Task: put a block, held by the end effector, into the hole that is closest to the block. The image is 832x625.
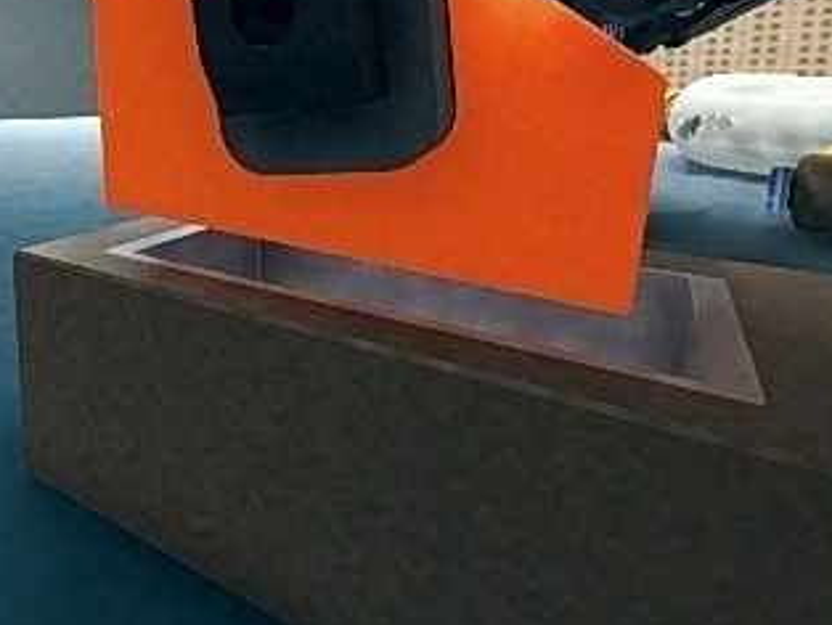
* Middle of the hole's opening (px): (393, 264)
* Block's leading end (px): (356, 216)
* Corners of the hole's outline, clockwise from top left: (130, 252), (258, 212), (688, 277), (704, 382)
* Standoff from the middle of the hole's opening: 5 mm
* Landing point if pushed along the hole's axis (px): (355, 256)
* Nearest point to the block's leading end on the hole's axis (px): (395, 221)

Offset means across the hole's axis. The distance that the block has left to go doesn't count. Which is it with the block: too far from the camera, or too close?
Too far from the camera, 2 mm.

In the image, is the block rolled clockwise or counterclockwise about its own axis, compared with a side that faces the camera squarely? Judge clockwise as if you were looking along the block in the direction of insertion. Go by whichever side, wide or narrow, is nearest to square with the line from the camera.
Clockwise

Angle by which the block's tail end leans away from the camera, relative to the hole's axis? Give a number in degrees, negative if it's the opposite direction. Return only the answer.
-4

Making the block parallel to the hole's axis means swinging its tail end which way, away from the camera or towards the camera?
Away

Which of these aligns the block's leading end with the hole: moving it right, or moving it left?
Right

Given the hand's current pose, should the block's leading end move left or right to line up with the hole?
Right

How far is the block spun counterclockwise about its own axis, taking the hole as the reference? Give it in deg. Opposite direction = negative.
+3

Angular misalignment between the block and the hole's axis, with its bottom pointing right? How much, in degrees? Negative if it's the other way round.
-1

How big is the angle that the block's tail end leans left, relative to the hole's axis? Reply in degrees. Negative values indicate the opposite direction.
-1
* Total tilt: 4 degrees
